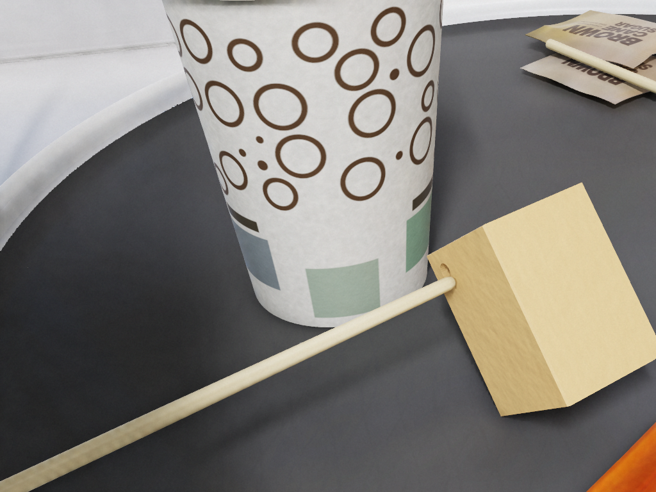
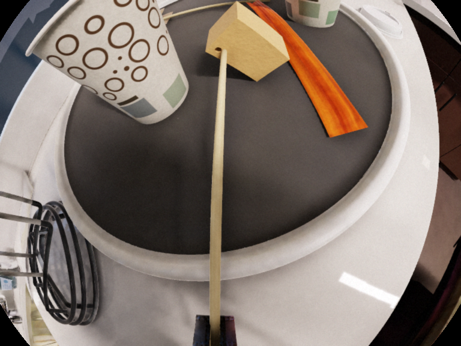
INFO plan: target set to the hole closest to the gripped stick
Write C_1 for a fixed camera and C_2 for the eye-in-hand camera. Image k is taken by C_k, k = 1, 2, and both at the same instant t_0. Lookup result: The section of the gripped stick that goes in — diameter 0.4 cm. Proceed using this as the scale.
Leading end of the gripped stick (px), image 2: (224, 50)
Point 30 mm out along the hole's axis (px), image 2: (215, 79)
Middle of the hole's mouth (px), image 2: (218, 50)
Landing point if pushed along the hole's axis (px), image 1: (454, 280)
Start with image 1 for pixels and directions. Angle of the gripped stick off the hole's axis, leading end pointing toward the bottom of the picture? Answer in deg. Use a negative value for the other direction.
-1
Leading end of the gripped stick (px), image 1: (453, 281)
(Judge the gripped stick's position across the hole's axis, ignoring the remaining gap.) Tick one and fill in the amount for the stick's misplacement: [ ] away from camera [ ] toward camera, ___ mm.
Toward camera, 2 mm
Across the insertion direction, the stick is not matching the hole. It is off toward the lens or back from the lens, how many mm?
Toward the lens, 2 mm.
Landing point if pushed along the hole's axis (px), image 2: (224, 50)
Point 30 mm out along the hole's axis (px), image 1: (352, 313)
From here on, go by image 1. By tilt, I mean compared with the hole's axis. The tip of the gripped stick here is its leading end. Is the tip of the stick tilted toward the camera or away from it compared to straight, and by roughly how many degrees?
Toward the camera, 2°
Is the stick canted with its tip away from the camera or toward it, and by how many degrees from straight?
Tip toward the camera, 2°
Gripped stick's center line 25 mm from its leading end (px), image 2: (222, 75)
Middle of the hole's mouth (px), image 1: (445, 271)
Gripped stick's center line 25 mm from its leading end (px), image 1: (375, 317)
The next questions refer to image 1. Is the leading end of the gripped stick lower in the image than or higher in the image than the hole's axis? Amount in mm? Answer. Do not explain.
3 mm lower
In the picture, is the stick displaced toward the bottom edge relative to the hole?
Yes
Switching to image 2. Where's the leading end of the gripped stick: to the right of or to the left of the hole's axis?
Right
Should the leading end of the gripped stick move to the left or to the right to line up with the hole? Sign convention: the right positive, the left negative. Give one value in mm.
-4
